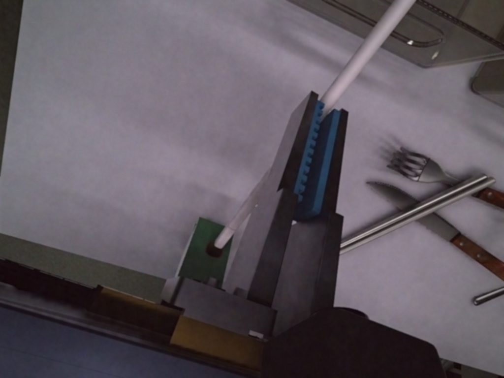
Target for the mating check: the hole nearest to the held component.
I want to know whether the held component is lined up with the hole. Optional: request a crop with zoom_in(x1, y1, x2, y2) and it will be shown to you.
zoom_in(170, 190, 270, 290)
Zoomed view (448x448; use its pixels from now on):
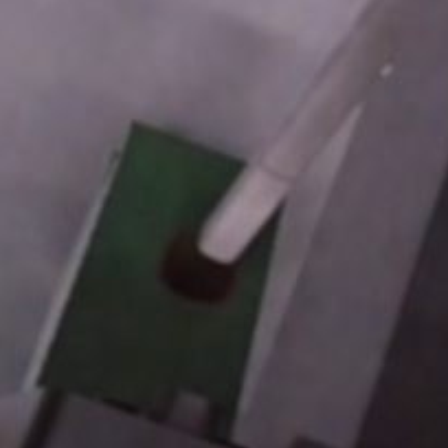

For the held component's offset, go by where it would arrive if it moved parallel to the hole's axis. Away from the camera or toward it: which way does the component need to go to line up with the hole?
toward

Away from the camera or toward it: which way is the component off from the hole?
away

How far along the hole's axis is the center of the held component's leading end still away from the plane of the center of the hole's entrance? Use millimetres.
2 mm

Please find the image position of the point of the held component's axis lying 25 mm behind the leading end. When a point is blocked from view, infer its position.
(278, 163)

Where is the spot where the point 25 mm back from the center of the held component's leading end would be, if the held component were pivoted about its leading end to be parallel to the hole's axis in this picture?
(268, 153)

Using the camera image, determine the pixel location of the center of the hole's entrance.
(199, 268)

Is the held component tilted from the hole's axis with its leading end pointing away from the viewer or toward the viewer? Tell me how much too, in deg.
1.4 degrees away

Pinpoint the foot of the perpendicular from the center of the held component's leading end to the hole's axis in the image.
(202, 262)

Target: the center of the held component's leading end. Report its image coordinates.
(217, 243)

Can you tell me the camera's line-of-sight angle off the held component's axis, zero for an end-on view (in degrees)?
36.2

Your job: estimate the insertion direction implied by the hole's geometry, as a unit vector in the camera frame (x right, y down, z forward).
[-0.38, 0.67, 0.63]

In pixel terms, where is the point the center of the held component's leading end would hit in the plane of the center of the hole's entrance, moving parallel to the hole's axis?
(215, 248)
